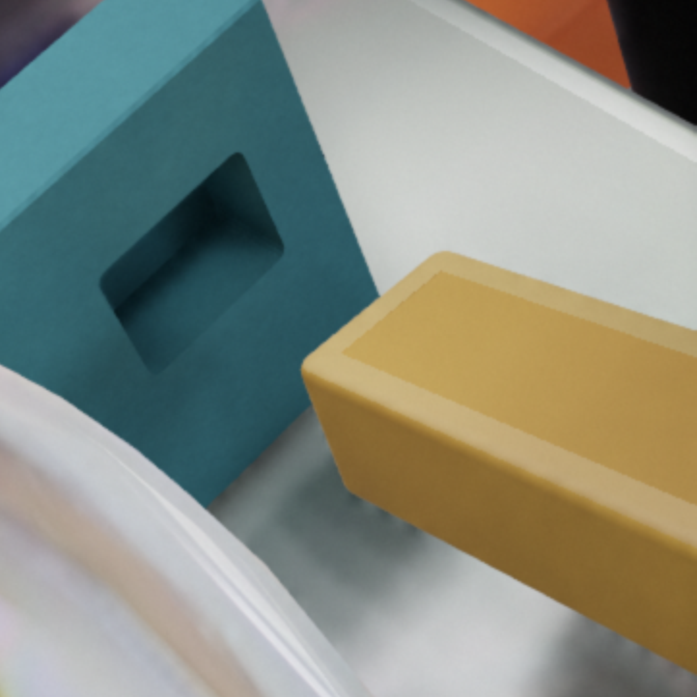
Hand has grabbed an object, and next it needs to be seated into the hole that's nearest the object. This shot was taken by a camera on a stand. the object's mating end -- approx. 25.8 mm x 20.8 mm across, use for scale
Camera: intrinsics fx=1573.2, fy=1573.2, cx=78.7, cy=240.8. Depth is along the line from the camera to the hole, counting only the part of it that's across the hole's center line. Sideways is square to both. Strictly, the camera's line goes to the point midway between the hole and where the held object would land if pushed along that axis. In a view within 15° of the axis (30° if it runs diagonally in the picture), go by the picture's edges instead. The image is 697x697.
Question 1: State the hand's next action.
Swing the object's rear end 7 degrees down in the image and 8 degrees farther from the camera, pivoting on its leading end. Turn it 9 degrees counterclockwise, as seen from its rear end. Shift the object 2.0 mm down in the image and 1.7 mm closer to the camera. Then push it straight in.

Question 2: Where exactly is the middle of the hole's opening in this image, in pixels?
(195, 265)

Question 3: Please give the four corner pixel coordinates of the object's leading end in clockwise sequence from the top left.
(289, 363), (435, 242), (477, 370), (340, 491)

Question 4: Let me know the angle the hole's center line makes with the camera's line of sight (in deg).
49

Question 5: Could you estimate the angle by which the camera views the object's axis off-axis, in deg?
49

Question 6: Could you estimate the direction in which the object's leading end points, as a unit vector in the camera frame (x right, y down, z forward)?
[-0.55, -0.23, 0.80]

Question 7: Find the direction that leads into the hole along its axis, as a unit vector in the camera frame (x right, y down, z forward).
[-0.58, -0.39, 0.71]

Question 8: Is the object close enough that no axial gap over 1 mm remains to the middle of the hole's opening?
No

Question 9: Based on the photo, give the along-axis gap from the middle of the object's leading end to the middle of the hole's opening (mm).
33.7

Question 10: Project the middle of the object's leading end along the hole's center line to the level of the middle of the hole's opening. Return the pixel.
(210, 257)

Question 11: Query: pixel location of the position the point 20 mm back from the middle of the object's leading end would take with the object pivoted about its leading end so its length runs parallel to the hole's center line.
(515, 446)

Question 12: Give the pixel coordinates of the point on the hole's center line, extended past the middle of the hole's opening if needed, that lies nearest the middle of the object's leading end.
(372, 377)

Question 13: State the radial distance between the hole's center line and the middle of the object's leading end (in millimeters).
2.6
